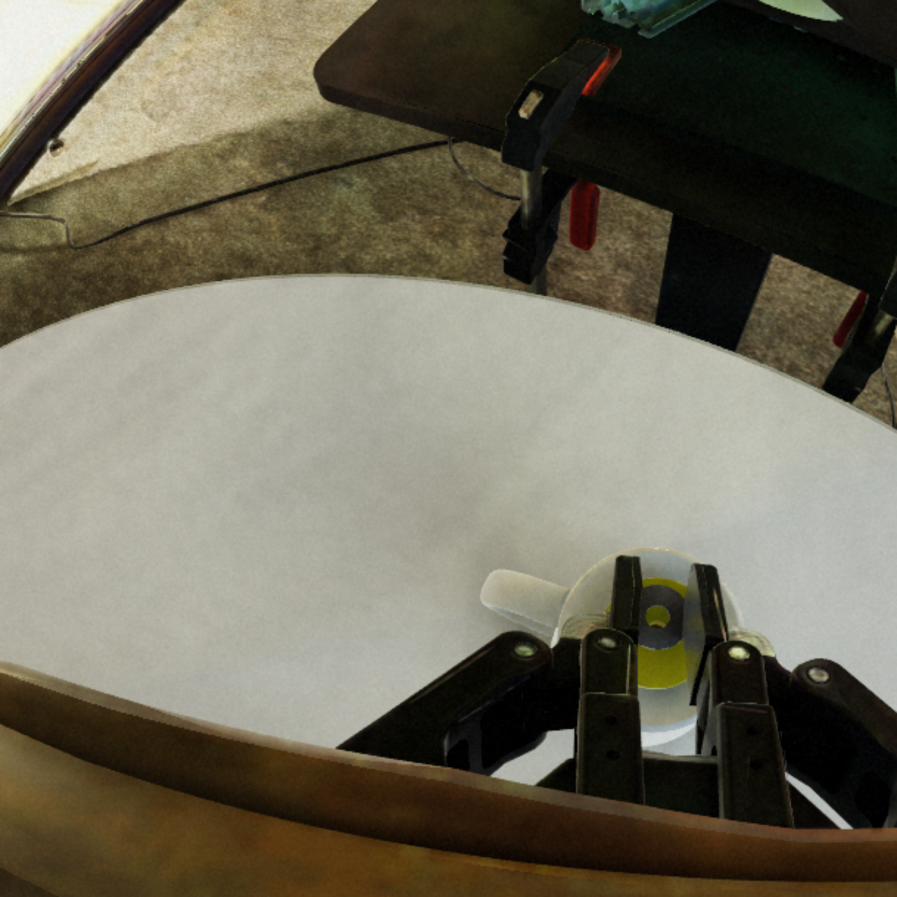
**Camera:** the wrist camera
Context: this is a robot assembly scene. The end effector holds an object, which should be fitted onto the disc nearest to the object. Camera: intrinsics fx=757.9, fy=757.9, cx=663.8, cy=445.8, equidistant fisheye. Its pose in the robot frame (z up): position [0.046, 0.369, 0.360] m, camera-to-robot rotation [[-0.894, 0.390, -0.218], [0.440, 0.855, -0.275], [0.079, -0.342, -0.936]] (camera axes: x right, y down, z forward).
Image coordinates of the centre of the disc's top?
(657, 632)

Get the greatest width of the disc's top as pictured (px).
113 px

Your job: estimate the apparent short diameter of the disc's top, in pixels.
110 px

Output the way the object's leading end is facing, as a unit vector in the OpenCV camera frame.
[-0.12, 0.40, 0.91]

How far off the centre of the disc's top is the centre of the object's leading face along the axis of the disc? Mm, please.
Can't tell exactly when looking along the axis: probably 10 to 36 mm. A look from the side would settle it.

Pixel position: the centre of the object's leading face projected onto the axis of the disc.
(663, 623)

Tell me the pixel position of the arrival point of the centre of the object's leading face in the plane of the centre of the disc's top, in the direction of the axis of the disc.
(651, 627)

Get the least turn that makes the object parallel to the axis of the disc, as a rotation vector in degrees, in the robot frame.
[-2, 4, 0]

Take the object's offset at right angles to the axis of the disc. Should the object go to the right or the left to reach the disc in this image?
The right

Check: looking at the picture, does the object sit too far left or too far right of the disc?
Too far left

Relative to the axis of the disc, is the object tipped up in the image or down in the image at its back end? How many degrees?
Hard to tell from this view: probably between 22 deg up and 24 deg down. A closer look or another angle would help.

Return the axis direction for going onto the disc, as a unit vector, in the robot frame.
[0.00, 0.00, -1.00]

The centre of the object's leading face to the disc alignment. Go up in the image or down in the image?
Down

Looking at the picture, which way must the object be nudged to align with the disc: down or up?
Down

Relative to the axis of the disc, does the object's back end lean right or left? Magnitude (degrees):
Can't tell exactly from this view: somewhere between 6 deg left and 41 deg right. A closer look or another angle would help.

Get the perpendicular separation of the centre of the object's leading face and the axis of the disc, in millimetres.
3 mm
